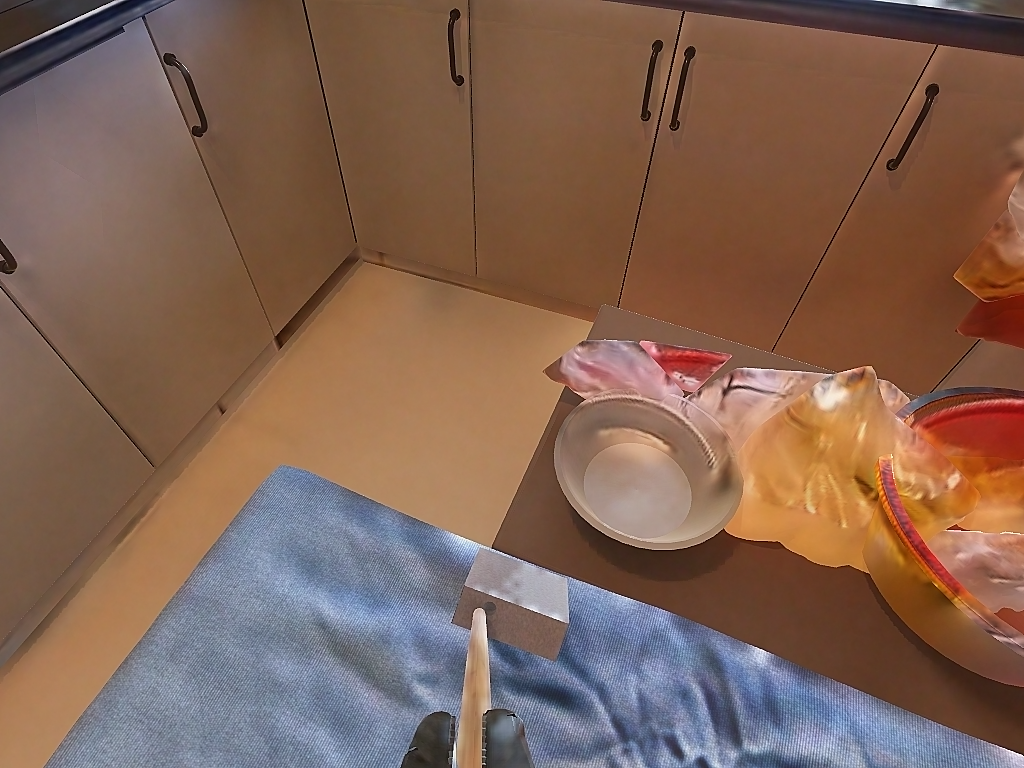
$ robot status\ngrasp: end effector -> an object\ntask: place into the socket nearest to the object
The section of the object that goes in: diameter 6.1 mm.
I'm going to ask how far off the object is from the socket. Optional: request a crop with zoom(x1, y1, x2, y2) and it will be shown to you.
zoom(430, 580, 530, 680)
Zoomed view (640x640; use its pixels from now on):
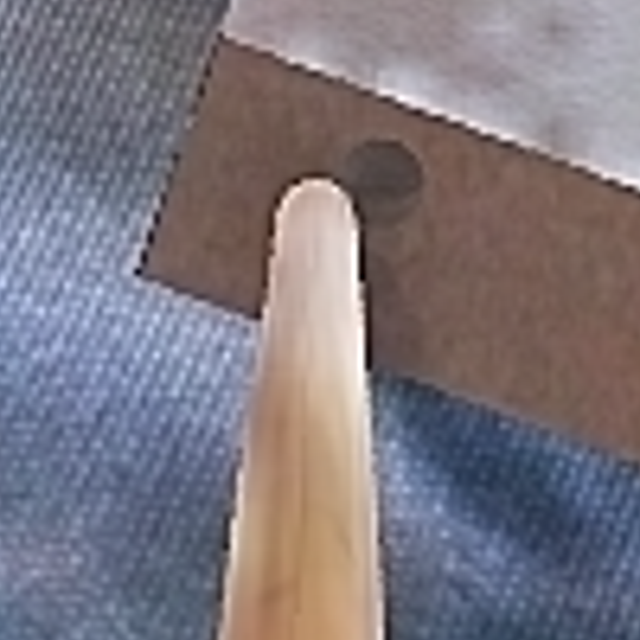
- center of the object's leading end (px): (315, 217)
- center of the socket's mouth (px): (380, 183)
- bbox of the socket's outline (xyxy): [335, 138, 425, 227]
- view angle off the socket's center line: 23 degrees
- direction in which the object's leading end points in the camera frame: [-0.05, 0.22, 0.98]
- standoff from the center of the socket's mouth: 7.0 mm
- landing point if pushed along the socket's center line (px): (327, 179)
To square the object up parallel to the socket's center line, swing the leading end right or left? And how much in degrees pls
right, 3 degrees
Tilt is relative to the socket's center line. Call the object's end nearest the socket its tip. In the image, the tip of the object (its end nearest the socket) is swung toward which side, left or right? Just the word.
left
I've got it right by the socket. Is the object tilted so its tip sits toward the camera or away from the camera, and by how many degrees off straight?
Tip away from the camera, 16°
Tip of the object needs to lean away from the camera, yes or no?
No
